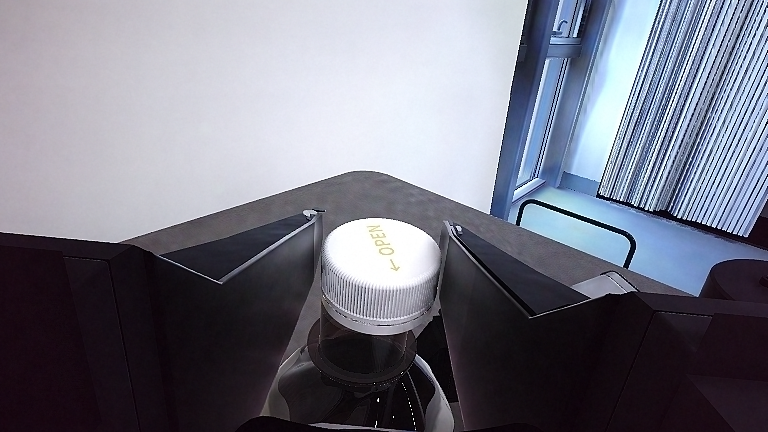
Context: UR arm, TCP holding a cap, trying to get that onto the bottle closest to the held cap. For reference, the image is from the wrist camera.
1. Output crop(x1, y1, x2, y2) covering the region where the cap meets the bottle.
crop(260, 170, 480, 390)
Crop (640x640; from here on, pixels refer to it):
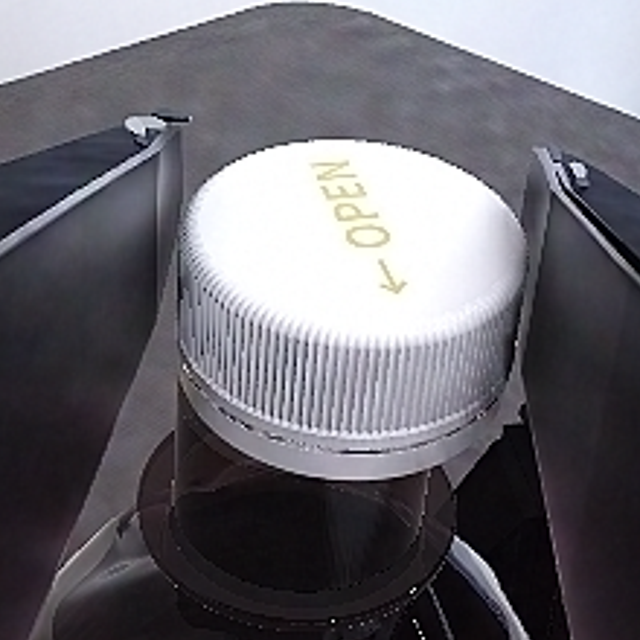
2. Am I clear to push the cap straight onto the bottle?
Not yet. Tilt the cap's top 3.3° away from the camera, pivoting on its leading end. Shift the cap 2.7 mm left. Then guide it straight on.
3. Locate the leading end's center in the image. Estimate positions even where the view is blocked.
[342, 359]
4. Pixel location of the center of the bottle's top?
[310, 386]
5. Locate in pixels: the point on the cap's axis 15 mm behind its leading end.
[356, 225]
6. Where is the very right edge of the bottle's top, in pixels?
[442, 400]
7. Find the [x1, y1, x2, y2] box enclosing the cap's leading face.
[179, 263, 505, 482]
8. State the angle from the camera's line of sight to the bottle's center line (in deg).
51.4°
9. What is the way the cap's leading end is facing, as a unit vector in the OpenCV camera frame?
[-0.08, 0.86, 0.50]
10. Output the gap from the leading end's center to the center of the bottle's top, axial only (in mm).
3.6 mm
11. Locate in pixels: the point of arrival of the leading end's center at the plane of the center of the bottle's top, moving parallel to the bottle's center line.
[339, 391]
